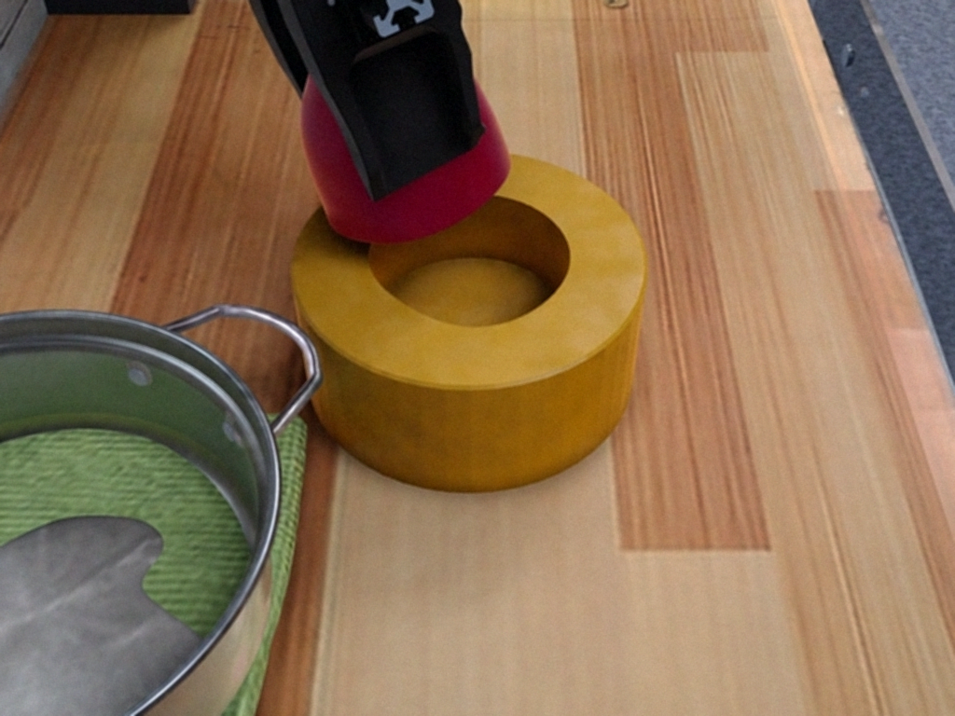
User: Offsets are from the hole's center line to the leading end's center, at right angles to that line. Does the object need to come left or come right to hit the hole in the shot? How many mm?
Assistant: Right, 10.3 mm
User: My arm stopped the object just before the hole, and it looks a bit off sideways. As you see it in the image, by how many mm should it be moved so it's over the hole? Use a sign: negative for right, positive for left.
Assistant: -10.3 mm
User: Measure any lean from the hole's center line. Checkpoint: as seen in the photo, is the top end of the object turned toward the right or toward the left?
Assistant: left
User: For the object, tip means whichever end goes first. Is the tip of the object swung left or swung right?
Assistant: It's swung right.
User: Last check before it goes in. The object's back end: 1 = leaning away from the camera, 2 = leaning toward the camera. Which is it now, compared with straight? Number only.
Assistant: 1
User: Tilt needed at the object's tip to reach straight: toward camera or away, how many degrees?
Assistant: Away, 11°
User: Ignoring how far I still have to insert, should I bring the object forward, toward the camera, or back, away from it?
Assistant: I should bring it forward.
